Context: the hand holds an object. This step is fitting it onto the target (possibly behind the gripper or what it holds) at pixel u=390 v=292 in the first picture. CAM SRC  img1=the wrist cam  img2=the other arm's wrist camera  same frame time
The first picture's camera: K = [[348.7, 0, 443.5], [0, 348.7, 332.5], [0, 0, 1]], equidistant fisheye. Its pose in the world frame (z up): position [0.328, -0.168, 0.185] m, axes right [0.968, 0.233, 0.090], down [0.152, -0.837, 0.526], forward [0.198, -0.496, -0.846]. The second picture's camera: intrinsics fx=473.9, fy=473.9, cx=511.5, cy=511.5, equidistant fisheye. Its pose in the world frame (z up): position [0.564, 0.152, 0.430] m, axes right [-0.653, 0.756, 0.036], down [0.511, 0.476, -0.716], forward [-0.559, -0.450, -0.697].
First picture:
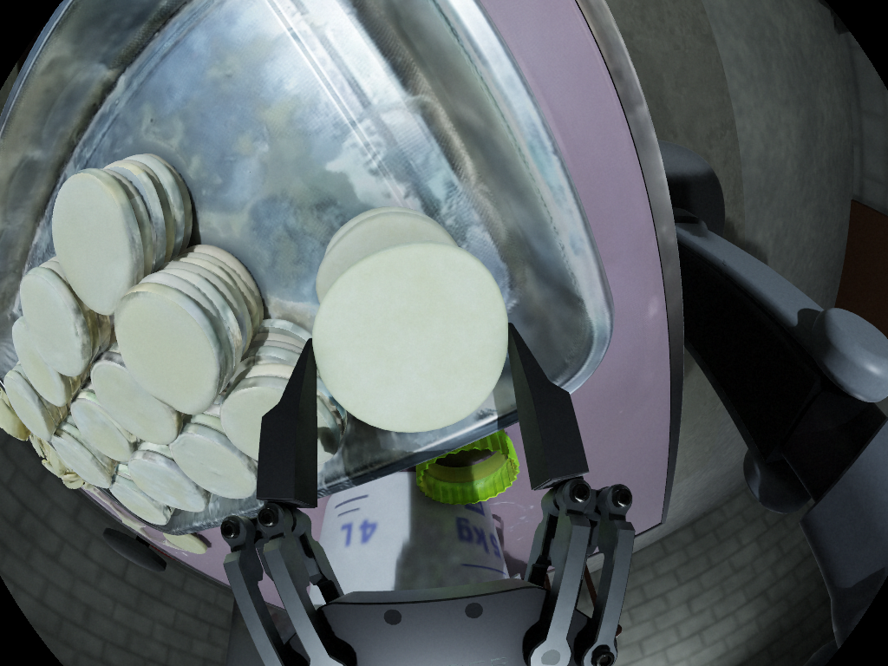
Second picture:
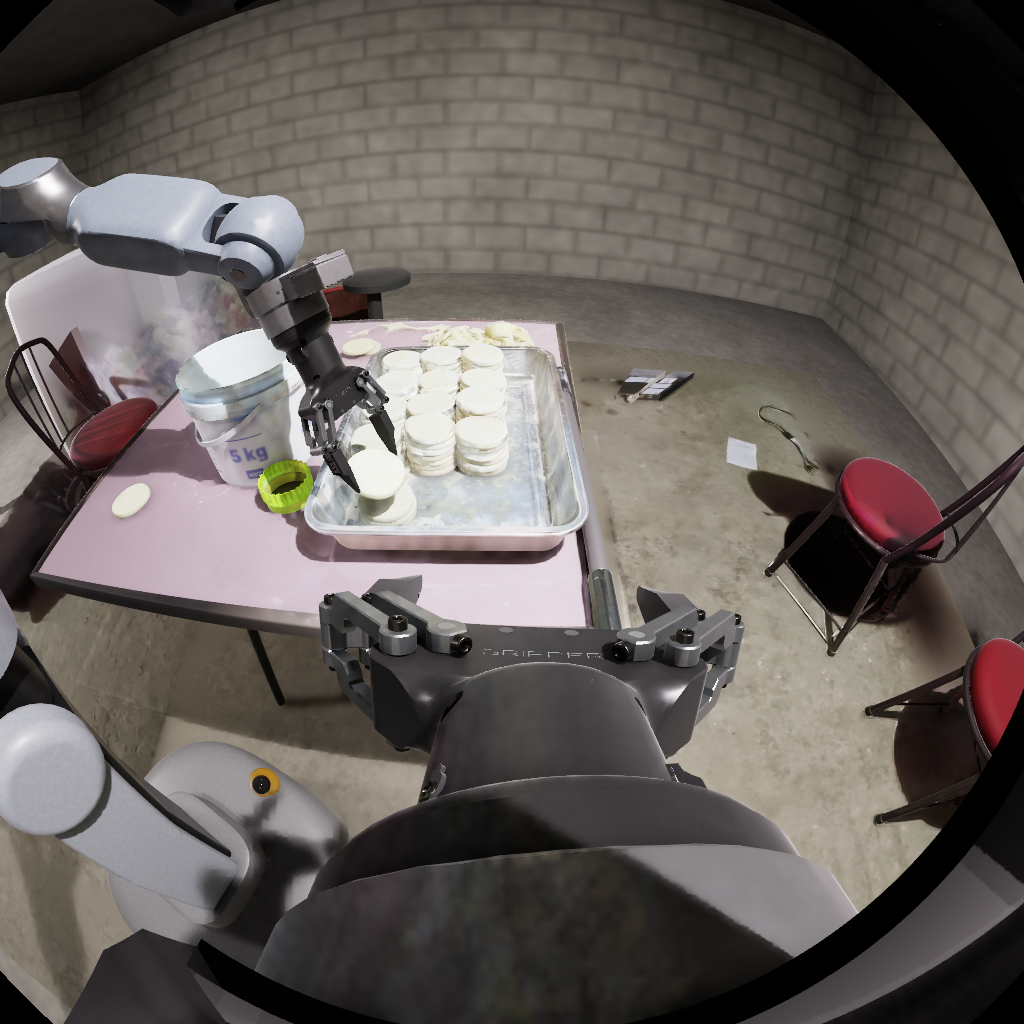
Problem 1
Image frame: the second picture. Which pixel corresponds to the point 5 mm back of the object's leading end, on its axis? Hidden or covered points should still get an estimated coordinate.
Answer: (375, 472)
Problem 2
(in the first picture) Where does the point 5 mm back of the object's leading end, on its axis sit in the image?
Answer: (412, 343)
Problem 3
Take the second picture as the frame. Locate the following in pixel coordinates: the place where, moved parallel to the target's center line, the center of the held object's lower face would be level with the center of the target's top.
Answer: (380, 500)
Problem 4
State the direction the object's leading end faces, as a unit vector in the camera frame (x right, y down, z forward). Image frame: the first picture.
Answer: [-0.09, -0.32, 0.94]
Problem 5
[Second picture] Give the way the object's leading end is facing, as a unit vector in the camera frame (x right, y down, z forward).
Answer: [-0.23, 0.62, 0.75]
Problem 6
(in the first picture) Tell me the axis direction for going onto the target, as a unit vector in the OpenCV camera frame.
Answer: [-0.09, -0.53, 0.85]
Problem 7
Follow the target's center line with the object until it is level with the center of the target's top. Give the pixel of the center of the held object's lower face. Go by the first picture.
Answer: (411, 292)
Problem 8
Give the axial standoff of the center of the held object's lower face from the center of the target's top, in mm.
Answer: 41.1
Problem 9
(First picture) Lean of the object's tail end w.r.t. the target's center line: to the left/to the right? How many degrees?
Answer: 1 degree left
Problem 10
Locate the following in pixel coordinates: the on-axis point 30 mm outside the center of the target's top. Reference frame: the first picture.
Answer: (387, 324)
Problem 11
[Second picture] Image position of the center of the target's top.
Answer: (385, 496)
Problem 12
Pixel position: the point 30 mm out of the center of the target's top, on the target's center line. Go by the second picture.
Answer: (381, 478)
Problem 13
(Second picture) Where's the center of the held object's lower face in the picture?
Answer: (375, 475)
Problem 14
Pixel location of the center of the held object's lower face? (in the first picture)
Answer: (412, 338)
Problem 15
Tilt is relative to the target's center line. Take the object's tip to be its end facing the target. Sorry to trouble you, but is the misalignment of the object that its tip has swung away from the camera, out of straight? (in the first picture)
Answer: Yes
